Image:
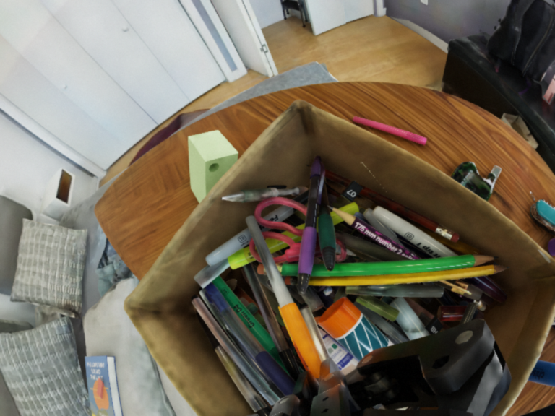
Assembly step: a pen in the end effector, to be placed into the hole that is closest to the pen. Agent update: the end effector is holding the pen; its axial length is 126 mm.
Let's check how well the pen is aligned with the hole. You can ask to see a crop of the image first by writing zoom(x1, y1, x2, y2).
zoom(180, 150, 310, 280)
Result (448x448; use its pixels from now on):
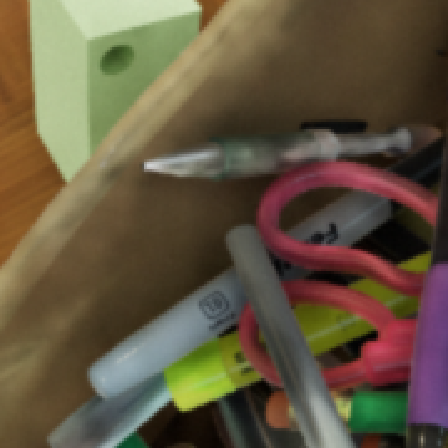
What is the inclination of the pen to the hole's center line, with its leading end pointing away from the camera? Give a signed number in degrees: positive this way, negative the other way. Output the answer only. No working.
5.1
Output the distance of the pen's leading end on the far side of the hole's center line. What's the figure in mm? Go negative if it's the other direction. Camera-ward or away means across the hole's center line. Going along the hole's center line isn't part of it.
3
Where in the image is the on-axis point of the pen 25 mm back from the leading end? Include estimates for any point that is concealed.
(278, 324)
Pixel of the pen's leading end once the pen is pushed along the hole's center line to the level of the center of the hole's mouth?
(119, 68)
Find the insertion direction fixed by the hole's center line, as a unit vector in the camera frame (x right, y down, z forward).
[-0.57, -0.67, 0.48]
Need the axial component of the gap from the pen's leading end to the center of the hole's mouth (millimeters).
66
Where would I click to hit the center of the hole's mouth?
(117, 60)
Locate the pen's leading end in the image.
(241, 235)
